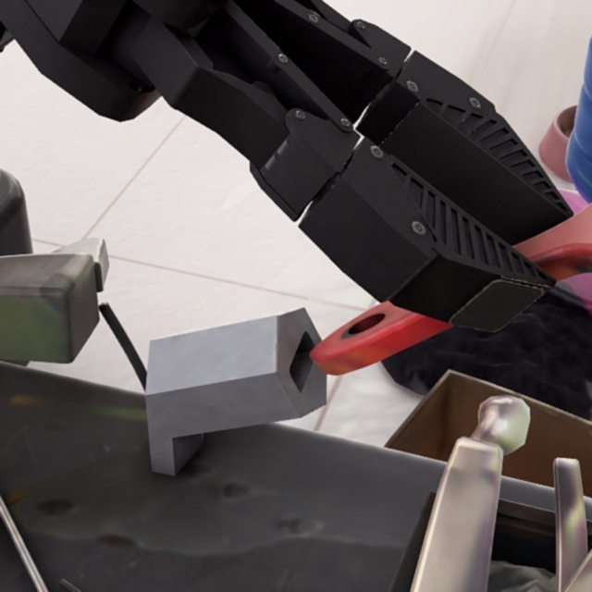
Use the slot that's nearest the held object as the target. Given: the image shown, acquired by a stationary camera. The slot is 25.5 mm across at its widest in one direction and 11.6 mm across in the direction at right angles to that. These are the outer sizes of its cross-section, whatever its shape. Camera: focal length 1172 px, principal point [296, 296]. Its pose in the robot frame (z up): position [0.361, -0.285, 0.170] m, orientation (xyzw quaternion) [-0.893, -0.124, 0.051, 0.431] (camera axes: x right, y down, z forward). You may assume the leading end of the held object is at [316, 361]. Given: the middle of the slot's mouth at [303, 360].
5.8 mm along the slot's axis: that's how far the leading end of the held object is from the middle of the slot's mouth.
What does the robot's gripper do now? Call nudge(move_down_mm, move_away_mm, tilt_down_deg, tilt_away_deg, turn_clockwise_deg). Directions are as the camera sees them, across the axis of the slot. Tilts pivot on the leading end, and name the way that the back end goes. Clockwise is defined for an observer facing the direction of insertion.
nudge(-1.2, 1.2, 12, 12, -2)
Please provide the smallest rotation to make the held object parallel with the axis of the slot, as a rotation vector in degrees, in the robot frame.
[-1, 17, 3]
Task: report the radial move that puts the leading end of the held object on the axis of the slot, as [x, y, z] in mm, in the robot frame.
[-0.1, 1.6, 0.3]
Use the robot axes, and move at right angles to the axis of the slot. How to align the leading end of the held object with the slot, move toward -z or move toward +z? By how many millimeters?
0.3 mm +z
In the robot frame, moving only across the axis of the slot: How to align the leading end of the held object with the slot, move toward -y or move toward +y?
+y
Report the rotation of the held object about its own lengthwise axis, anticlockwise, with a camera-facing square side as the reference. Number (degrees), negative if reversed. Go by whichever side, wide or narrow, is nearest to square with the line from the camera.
26
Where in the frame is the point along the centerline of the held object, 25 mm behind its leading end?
[365, 338]
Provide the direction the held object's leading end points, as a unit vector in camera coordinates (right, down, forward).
[-0.70, 0.37, 0.61]
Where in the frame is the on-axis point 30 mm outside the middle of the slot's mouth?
[375, 347]
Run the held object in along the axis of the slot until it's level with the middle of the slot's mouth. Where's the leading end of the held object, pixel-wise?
[302, 364]
